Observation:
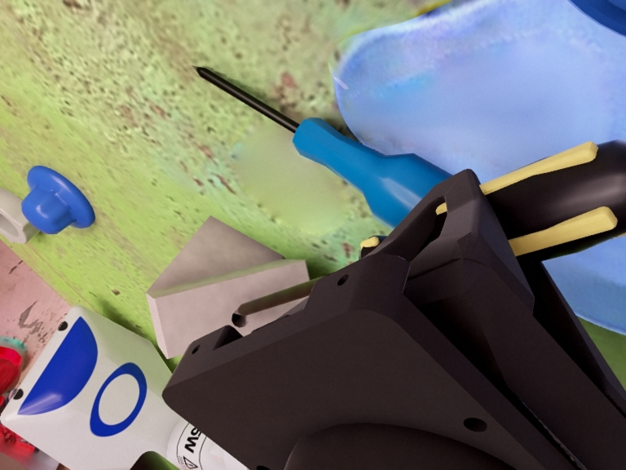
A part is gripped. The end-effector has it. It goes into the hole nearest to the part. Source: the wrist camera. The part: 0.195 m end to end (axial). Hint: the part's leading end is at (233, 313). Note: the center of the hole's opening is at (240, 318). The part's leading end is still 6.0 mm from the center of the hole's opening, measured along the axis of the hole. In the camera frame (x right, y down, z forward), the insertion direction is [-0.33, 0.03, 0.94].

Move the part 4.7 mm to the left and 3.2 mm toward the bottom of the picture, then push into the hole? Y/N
No. That move goes the wrong way. Swing the part's tail end 19.4 degrees to the left and 14.1 degrees toward the bottom of the picture, pivoting on its leading end. Shift the part 4.7 mm to the right and 3.2 mm toward the bottom of the picture. Then push it straight in.
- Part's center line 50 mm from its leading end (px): (296, 292)
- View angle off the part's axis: 32.7 degrees
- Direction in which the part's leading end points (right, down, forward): [-0.62, 0.26, 0.74]
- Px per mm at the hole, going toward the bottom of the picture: 2.1
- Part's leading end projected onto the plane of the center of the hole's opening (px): (230, 312)
